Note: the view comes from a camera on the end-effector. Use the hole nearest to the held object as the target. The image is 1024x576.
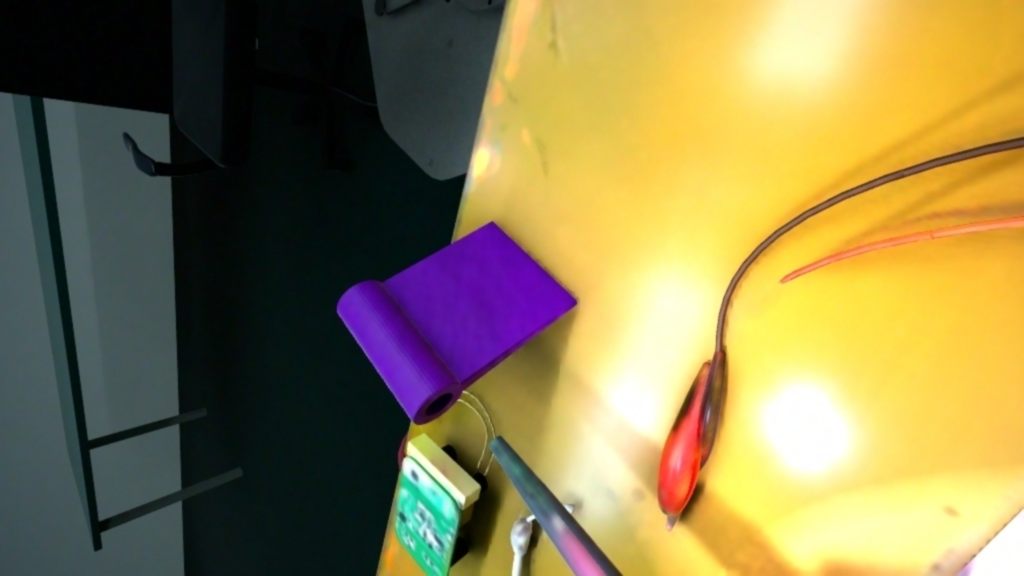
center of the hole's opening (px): (439, 404)
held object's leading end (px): (495, 441)
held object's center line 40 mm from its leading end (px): (580, 553)
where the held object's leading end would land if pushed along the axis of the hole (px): (458, 393)
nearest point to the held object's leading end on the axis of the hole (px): (475, 454)
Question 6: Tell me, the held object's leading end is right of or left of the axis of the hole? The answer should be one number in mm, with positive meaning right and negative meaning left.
7.1
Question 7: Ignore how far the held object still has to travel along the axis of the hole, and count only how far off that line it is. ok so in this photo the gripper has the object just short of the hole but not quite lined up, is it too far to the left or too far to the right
too far to the right
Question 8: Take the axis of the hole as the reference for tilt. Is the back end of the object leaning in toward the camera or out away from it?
toward
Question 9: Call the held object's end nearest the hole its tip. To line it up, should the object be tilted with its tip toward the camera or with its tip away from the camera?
Tilt it 6° with its tip toward the camera.
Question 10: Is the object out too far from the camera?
Yes
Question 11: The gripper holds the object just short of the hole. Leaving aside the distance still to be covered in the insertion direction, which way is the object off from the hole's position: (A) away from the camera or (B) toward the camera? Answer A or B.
A
